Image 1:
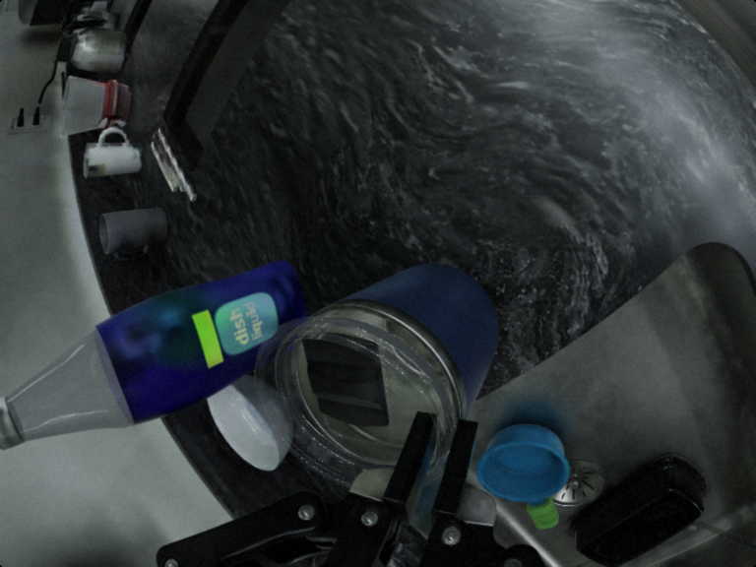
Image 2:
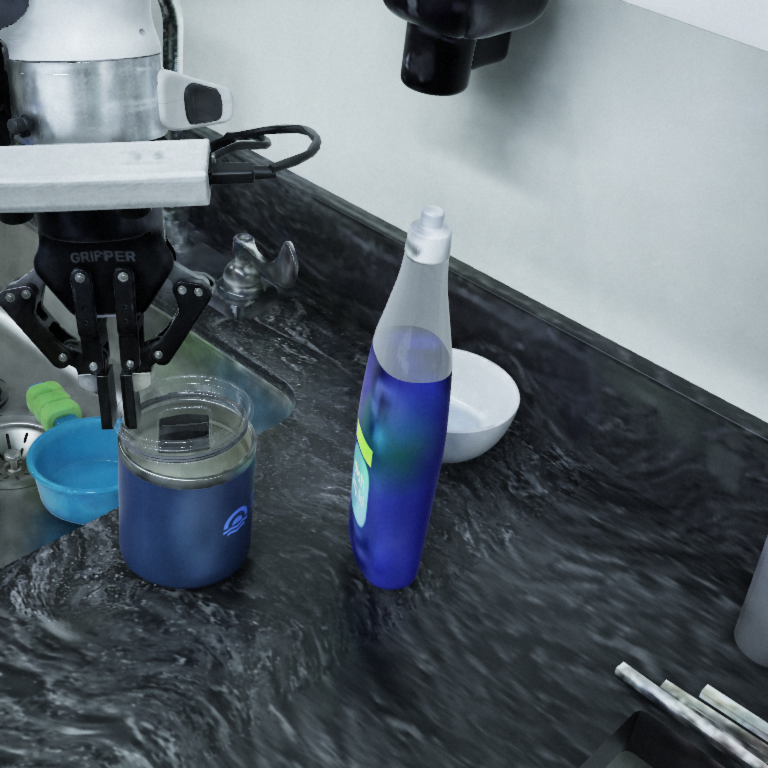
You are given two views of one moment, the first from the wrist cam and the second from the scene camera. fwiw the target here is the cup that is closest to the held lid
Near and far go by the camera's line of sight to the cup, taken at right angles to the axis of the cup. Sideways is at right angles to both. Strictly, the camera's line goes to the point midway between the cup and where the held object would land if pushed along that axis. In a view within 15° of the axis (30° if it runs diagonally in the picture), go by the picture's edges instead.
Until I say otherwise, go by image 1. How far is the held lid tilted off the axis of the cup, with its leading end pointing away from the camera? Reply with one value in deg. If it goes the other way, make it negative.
0
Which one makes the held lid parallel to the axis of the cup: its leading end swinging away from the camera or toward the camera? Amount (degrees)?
0°
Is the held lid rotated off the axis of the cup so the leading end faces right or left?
Left
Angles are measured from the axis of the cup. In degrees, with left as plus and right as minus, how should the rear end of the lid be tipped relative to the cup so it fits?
+8°
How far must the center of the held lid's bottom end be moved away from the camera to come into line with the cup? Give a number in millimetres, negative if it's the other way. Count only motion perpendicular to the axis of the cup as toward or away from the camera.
4
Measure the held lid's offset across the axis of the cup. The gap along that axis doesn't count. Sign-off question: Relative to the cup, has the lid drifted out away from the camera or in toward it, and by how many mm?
In toward the camera, 4 mm
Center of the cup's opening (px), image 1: (364, 398)
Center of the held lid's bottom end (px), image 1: (359, 399)
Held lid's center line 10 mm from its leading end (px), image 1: (349, 414)
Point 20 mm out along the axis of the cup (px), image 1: (339, 422)
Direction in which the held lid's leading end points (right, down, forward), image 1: [0.38, -0.32, 0.87]
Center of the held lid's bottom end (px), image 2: (185, 431)
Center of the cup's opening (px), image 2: (187, 436)
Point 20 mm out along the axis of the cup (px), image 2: (188, 411)
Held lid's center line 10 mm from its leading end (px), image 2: (183, 418)
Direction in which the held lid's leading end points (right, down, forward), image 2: [0.00, 0.86, 0.50]
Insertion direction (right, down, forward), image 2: [-0.11, 0.82, 0.57]
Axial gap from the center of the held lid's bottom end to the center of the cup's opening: 7 mm
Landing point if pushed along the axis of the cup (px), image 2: (185, 439)
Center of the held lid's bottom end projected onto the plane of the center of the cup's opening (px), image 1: (367, 392)
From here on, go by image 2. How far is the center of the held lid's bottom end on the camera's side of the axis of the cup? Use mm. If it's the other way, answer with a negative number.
4
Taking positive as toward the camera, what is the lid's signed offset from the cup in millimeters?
+4 mm
